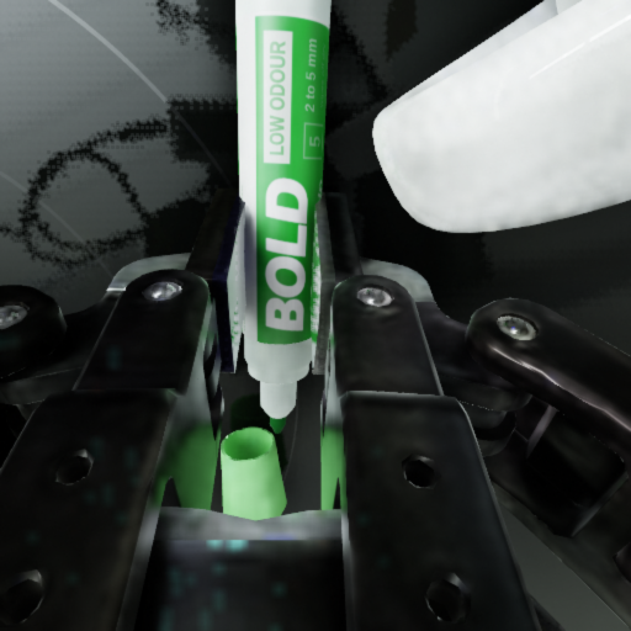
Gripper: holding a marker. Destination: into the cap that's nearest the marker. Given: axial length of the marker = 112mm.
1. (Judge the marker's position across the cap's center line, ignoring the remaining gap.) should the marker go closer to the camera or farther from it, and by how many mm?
farther from the camera, 4.2 mm
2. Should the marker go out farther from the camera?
Yes
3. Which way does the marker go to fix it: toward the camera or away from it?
Away from the camera, 4.2 mm.
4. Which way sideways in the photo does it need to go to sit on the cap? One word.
left
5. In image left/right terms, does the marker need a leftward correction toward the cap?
Yes
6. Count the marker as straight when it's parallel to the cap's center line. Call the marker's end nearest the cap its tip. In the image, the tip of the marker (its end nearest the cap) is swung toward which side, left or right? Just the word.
left
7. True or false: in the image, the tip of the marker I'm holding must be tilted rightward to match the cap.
True
